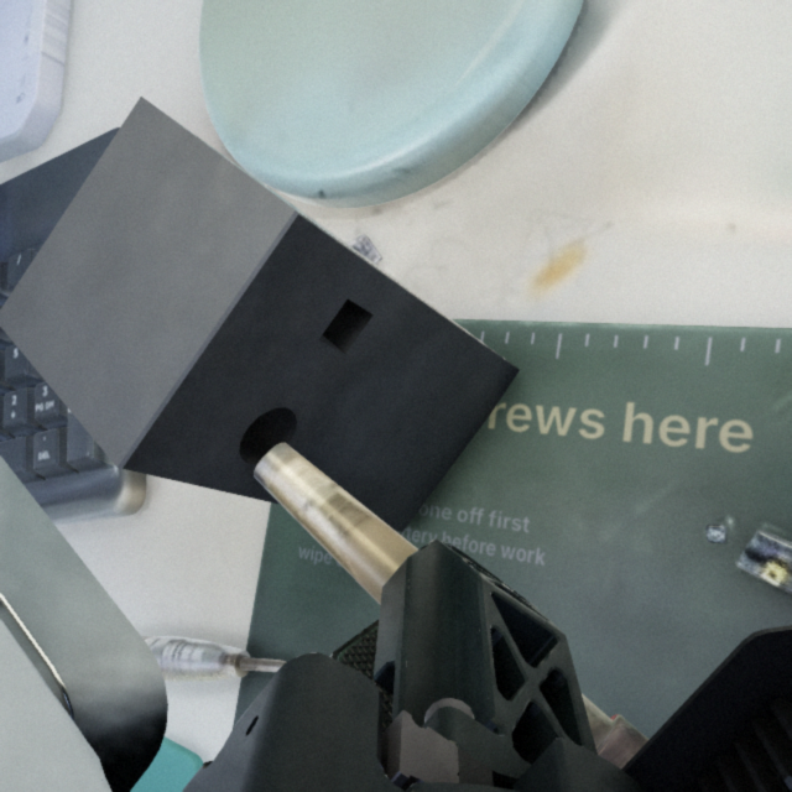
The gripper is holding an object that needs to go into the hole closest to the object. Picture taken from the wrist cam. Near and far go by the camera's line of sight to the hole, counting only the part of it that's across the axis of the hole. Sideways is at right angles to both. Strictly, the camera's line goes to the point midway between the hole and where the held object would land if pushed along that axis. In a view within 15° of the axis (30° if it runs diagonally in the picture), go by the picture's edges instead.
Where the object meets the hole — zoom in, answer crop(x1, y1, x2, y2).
crop(100, 340, 430, 670)
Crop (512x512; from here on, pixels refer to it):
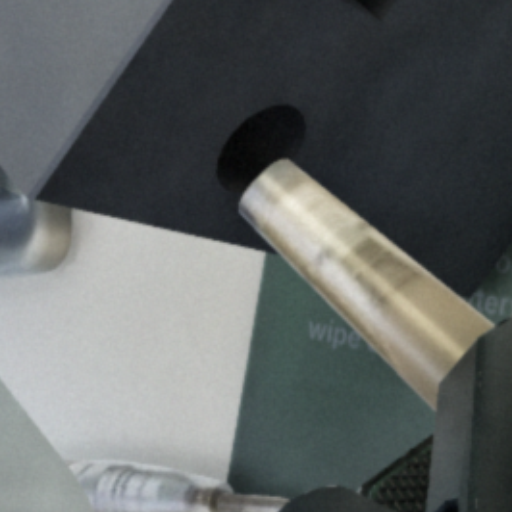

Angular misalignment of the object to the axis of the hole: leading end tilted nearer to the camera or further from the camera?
Nearer

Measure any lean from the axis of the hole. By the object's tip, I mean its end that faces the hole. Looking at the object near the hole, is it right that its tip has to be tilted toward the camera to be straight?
No

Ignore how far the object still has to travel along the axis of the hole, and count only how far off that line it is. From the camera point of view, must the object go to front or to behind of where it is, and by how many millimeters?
To behind, 5 mm

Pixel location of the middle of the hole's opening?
(262, 149)

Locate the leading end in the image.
(262, 185)

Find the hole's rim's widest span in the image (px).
109 px

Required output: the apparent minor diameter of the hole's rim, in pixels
63 px

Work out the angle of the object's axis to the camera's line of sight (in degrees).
73.3°

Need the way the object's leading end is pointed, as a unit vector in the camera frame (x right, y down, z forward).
[-0.74, -0.63, 0.23]

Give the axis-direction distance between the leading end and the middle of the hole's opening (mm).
8 mm

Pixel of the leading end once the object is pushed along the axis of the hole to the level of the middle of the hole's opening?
(228, 150)

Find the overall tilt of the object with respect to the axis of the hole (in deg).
18.6°

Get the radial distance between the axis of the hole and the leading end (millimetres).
6 mm
